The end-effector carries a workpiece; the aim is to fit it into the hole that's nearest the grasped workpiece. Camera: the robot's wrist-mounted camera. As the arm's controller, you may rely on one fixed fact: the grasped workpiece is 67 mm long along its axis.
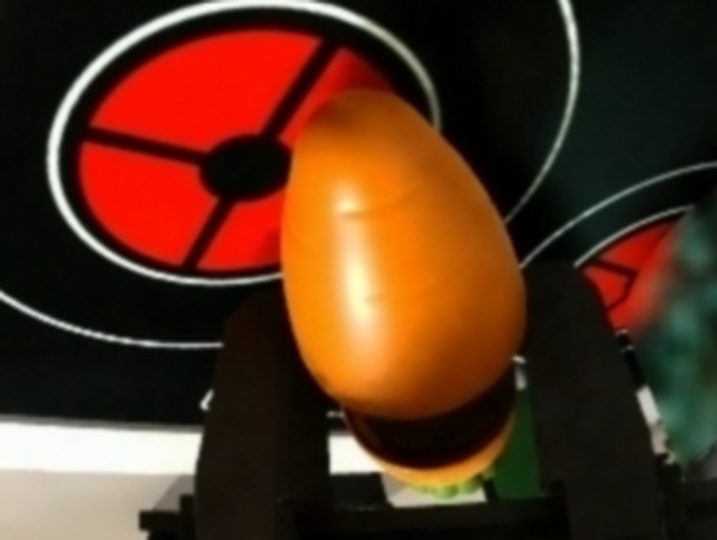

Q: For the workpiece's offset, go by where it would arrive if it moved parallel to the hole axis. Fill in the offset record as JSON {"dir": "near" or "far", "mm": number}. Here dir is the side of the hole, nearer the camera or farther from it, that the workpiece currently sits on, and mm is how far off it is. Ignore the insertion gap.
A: {"dir": "near", "mm": 2.3}

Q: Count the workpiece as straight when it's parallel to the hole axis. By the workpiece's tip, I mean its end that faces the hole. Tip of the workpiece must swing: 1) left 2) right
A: 2

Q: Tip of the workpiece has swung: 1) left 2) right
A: 1

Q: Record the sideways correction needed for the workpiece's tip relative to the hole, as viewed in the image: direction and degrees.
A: Right, 2°

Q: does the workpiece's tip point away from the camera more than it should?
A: no

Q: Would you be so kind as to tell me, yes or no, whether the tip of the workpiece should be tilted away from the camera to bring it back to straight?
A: Yes

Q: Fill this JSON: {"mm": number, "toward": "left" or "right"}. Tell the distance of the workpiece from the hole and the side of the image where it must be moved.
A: {"mm": 1.6, "toward": "left"}
